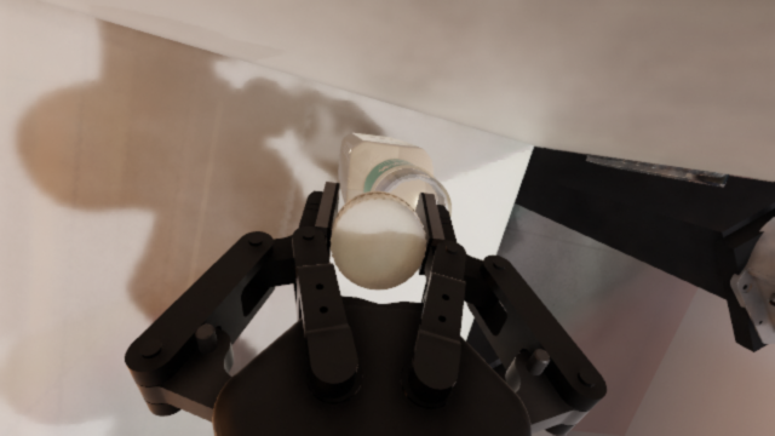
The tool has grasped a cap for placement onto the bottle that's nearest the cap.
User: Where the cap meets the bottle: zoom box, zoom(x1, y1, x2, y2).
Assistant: zoom(220, 110, 500, 390)
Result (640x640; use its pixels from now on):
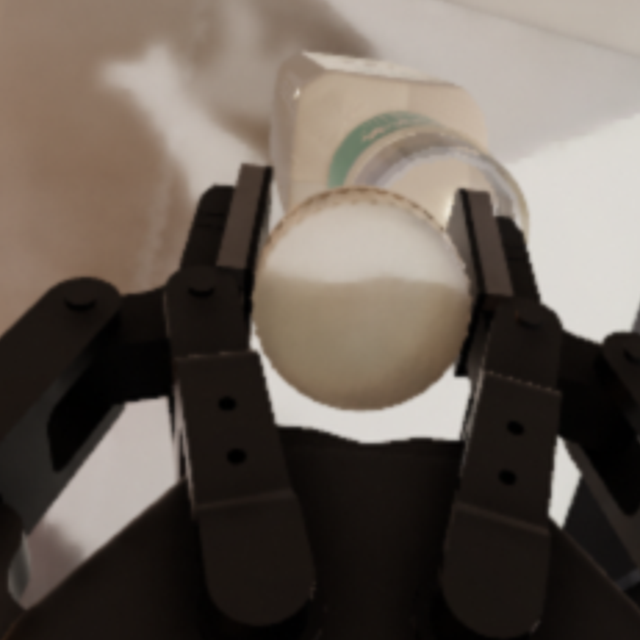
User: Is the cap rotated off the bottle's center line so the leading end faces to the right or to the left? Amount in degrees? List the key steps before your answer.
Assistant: Leading end at [358, 285]
10 mm back along its center line: [360, 298]
If it were straight, that would be at [365, 302]
The difference has a component of 4.9 px to the left
At about 5.21 px/mm, that's 4.9 / 5.21 = 0.9 mm
Its tail end leans asin(0.9 / 10) = 5° that way, so its leading end points to the right
Final answer: right, 5°
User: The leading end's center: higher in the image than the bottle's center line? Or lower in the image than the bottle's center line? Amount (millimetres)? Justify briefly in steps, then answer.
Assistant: Leading end at [358, 285], bottle at [445, 232]
Gap along the axis ≈ 13.6 mm
Pushed straight on, it lands at [349, 266]
Its miss has a component of 29.1 px toward the bottom of the picture
Scale that way ≈ 4.41 px/mm
Offset = 29.1 / 4.41 = 6.6 mm
Final answer: lower, 6.6 mm
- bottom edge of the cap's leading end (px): [359, 383]
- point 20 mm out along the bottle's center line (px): [469, 258]
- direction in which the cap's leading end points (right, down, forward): [-0.07, -0.18, 0.98]
